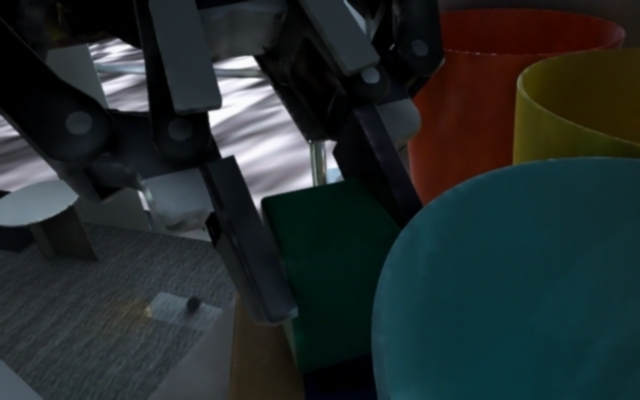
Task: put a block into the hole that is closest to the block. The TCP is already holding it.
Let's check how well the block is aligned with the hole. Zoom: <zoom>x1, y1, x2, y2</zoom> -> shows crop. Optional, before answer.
<zoom>260, 140, 520, 400</zoom>
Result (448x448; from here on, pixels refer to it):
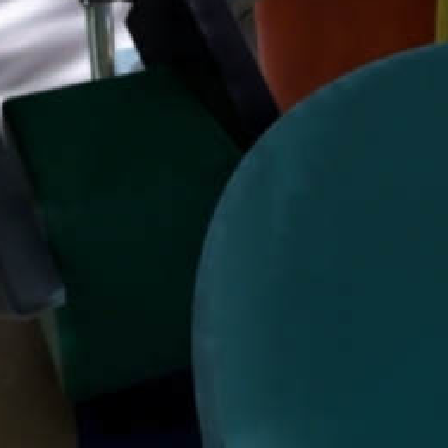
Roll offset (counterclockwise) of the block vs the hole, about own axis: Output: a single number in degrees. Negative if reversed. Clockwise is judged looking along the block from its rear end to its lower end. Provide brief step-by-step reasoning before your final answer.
Across its lower end, its midline runs from x=44, y=337 to x=201, y=292
Matched to the hole, that would run from x=42, y=324 to x=206, y=304
So it's rolled about 12° counterclockwise
Final answer: 12
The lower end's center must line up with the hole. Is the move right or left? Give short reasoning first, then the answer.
Lower end at x=124, y=314, hole at x=179, y=347
Gap along the axis ≈ 2.3 mm
Pushed straight in, it lands at x=125, y=324
Its miss has a component of 52.7 px left
Scale that way ≈ 6.44 px/mm
Offset = 52.7 / 6.44 = 8.2 mm
Final answer: right
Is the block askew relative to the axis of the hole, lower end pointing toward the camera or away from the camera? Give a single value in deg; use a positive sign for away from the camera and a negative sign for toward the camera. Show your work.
If it were straight, the block would be seen about 42° from end-on
It's seen about 41° from end-on
Its rear end leans 42 - 41 = 1° toward the camera, so its lower end points away from the camera
Final answer: 1
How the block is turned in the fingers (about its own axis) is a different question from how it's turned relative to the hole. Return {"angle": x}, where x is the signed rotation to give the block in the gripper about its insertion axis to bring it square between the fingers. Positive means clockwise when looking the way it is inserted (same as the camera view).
{"angle": -10}
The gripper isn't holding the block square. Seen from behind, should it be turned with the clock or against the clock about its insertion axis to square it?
It should be turned against the clock.
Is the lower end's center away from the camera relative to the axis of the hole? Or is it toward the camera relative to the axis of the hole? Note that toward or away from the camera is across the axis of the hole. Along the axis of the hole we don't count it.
away
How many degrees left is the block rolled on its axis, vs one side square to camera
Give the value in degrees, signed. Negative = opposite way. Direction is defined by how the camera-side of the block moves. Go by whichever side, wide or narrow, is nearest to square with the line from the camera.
-17
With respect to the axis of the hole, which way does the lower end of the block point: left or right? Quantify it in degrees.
left, 1°
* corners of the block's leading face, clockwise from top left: x=25, y=279, x=170, y=239, x=237, y=354, x=67, y=408
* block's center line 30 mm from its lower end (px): x=116, y=162
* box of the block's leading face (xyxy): [25, 239, 237, 408]
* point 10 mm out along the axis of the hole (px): x=178, y=301
